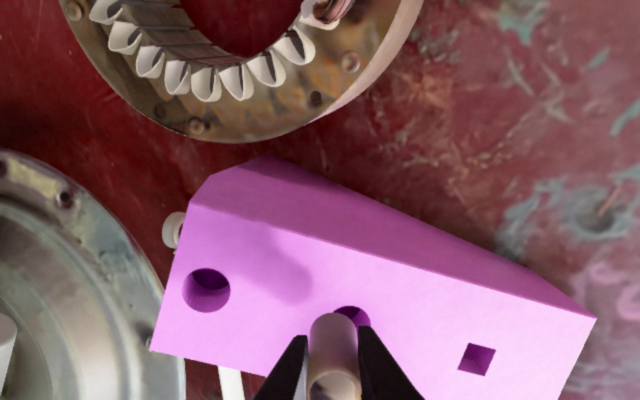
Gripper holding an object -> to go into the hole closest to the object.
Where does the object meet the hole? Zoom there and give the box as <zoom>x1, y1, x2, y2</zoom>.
<zoom>220, 190, 420, 390</zoom>
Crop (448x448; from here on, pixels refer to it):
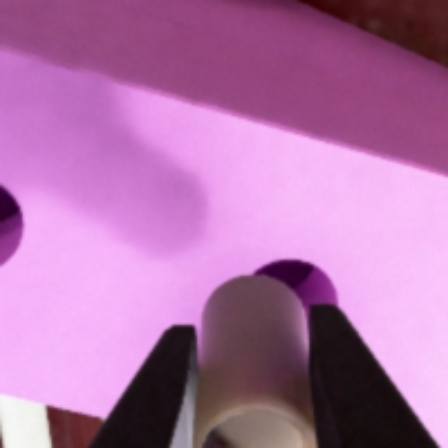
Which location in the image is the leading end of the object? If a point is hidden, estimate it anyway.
(253, 321)
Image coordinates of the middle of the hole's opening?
(287, 306)
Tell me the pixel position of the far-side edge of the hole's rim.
(298, 351)
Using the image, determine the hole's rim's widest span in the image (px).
103
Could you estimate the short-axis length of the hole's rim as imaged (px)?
92
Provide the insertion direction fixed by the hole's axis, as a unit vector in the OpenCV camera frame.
[-0.09, -0.24, 0.97]
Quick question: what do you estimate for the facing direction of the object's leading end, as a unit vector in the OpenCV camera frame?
[0.02, -0.23, 0.97]
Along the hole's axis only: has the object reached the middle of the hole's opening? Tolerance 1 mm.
No
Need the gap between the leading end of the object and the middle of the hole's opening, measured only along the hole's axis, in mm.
13.4
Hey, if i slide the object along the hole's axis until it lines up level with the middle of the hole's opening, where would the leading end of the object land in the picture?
(242, 271)
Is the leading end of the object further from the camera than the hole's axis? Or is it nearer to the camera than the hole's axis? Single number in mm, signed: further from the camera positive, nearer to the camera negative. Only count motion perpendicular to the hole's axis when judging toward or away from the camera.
-7.1
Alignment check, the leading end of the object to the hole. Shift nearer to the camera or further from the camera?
Further
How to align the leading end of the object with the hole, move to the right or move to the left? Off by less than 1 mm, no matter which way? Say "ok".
Right
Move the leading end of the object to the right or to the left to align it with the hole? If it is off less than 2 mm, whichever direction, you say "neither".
Right
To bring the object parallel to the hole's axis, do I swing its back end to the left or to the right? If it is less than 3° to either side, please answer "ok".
Right
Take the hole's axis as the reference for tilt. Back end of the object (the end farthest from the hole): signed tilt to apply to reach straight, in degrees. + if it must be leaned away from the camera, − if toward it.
2°
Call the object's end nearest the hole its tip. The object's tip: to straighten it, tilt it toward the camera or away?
Toward, by 2°.
